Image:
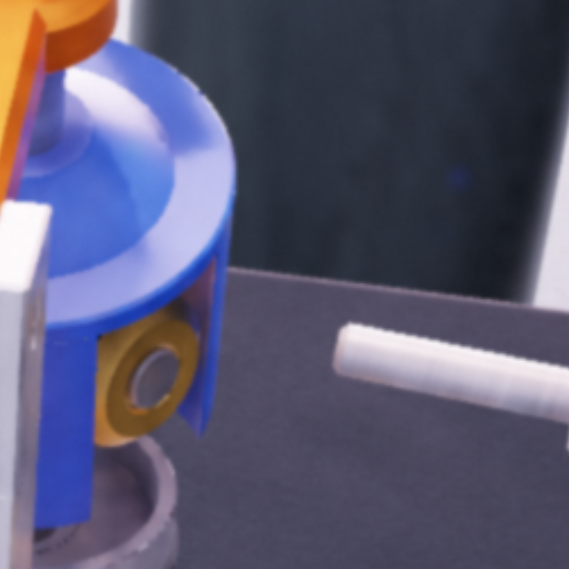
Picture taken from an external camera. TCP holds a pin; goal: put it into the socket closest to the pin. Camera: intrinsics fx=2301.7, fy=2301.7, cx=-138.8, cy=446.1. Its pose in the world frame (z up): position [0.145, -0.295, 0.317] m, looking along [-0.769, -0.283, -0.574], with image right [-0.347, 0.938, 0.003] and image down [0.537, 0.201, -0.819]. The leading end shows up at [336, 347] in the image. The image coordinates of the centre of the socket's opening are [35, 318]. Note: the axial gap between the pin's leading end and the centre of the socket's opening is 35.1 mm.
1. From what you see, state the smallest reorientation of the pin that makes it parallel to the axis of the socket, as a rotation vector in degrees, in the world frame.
[4, 1, 4]
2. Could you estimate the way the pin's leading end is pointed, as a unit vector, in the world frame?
[0.07, -0.99, 0.07]
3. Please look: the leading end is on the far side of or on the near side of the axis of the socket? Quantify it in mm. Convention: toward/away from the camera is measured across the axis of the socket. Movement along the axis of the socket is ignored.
Can't tell exactly from this view: somewhere between 4 mm to the near side and 8 mm to the far side. A closer look or another angle would help.
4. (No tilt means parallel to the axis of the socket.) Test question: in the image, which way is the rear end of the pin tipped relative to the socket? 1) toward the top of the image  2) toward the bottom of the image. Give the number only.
2
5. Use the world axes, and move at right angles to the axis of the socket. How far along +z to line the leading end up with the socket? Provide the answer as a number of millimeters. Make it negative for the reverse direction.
0
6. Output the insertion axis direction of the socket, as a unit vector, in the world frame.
[0.14, -0.99, 0.00]
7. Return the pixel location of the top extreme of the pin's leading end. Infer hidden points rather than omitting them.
[342, 321]
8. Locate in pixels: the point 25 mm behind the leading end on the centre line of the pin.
[555, 393]
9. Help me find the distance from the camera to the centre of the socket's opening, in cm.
27.3 cm
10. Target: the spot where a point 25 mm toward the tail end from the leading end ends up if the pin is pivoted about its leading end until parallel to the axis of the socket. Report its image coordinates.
[558, 372]
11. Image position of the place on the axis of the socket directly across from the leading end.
[335, 353]
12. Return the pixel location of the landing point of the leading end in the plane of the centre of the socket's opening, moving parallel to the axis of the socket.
[36, 312]
